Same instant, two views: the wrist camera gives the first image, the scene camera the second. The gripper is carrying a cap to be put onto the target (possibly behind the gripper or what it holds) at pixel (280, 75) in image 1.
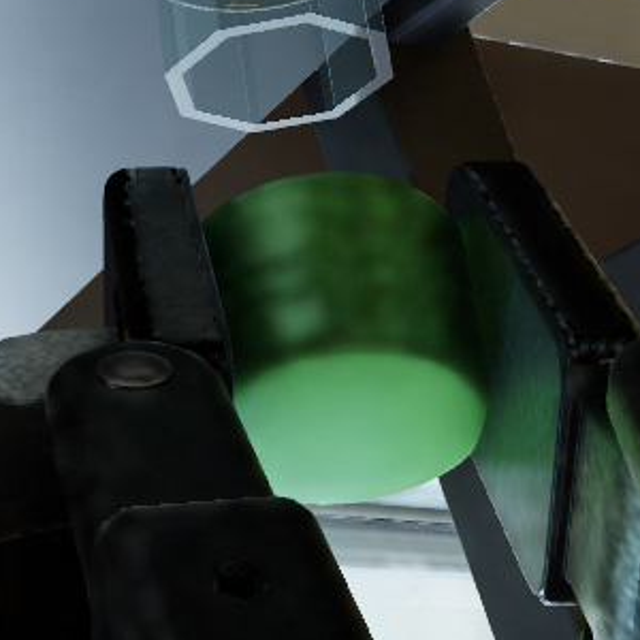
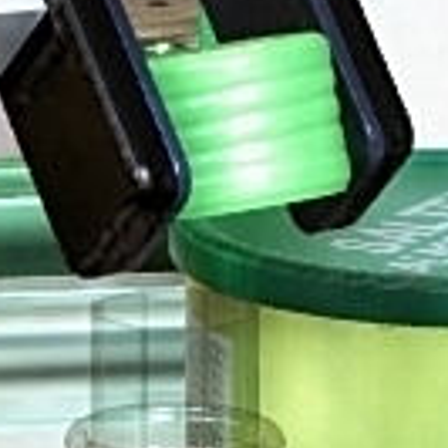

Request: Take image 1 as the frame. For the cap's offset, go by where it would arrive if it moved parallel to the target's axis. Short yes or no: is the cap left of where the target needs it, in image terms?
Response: No

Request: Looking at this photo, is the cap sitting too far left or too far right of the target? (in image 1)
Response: It's sitting too far right.

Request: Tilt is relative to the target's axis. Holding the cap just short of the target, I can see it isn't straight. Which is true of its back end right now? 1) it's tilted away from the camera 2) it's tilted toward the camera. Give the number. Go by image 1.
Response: 2

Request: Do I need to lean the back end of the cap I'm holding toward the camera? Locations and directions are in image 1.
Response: No.

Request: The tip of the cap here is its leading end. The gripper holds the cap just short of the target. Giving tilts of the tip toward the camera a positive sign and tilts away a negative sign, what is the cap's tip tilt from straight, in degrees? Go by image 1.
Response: -14°

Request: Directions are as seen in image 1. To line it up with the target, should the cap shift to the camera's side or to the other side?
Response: the camera's side

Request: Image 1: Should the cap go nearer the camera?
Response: Yes

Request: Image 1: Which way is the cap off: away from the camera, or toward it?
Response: away
